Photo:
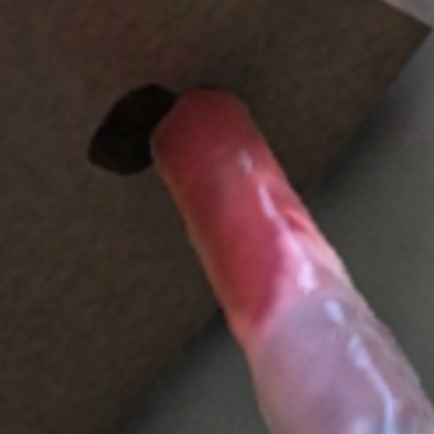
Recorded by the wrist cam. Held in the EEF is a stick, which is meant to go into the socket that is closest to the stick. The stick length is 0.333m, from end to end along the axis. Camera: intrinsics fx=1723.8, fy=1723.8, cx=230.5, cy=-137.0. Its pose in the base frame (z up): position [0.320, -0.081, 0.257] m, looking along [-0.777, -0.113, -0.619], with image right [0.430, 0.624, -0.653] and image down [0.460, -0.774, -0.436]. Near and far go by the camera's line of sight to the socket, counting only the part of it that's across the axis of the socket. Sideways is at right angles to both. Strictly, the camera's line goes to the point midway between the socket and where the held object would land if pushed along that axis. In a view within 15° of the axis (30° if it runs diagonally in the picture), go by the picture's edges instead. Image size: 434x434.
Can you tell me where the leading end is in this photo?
x=199, y=130
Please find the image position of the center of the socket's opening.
x=137, y=131
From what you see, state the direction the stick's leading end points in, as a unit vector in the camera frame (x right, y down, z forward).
[-0.27, -0.35, 0.90]
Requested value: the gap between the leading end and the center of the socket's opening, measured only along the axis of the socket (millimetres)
3.6
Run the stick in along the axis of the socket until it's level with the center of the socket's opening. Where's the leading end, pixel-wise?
x=191, y=119
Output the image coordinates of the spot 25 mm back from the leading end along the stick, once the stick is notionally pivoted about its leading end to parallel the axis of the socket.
x=258, y=212
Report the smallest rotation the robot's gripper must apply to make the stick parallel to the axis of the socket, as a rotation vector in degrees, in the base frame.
[0, 13, 0]
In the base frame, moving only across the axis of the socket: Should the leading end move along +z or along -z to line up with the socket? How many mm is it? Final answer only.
8.6 mm +z
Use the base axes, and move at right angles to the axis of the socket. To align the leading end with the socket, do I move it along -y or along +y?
-y
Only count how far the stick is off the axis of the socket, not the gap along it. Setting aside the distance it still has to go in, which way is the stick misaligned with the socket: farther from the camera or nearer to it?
Farther
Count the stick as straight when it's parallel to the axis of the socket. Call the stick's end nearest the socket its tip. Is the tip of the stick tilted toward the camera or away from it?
away
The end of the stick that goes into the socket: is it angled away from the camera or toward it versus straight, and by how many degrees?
Away from the camera, 12.0°
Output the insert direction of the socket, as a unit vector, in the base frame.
[-1.00, 0.00, 0.00]
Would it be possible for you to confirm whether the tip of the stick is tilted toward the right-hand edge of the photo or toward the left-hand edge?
It is tilted toward the right-hand edge.
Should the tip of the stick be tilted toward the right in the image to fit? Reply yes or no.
no
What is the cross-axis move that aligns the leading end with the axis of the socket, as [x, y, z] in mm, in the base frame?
[0.0, -6.8, 8.6]
